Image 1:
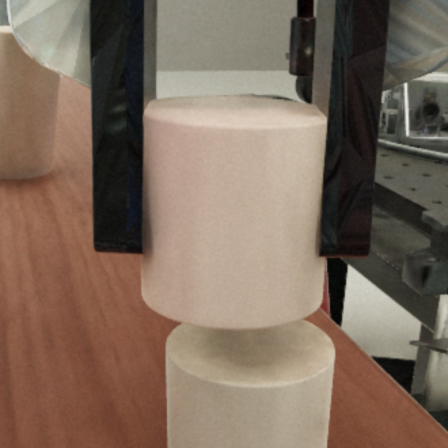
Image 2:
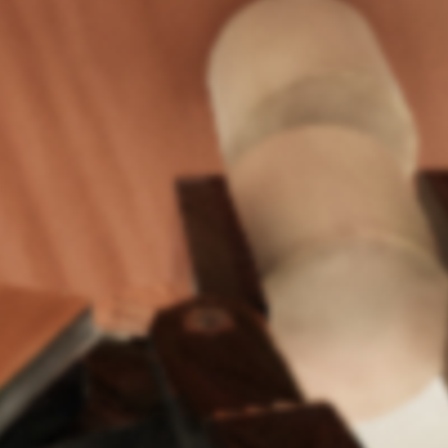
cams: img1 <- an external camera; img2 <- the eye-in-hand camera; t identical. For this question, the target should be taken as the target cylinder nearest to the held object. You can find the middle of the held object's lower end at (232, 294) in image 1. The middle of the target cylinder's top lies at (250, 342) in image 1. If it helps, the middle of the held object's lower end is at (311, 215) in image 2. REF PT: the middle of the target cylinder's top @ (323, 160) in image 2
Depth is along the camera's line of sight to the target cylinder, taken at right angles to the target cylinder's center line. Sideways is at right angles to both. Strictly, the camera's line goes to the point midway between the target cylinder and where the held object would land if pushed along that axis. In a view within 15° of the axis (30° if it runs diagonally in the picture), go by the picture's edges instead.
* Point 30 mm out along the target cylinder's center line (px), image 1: (258, 168)
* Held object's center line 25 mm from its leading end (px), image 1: (237, 137)
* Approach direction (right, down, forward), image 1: [-0.03, 0.90, 0.43]
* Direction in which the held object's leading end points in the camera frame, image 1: [-0.03, 0.92, 0.40]
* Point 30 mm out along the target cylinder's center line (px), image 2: (365, 279)
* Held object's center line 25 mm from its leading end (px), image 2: (345, 318)
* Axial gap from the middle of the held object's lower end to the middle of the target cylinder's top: 1.00 cm
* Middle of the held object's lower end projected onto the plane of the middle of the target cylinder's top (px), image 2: (300, 178)
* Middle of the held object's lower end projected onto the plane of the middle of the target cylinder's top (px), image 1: (230, 350)
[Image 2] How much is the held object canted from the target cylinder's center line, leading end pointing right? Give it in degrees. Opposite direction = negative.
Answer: -1
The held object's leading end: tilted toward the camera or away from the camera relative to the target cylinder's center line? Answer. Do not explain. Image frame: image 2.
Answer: Away
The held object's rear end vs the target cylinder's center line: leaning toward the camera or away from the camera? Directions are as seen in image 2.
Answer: Toward
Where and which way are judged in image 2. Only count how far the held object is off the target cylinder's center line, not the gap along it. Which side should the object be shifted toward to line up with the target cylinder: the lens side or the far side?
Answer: the lens side
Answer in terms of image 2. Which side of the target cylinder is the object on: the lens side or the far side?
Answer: the far side
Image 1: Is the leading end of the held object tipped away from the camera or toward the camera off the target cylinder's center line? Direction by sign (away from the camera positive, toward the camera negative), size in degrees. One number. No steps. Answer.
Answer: -2
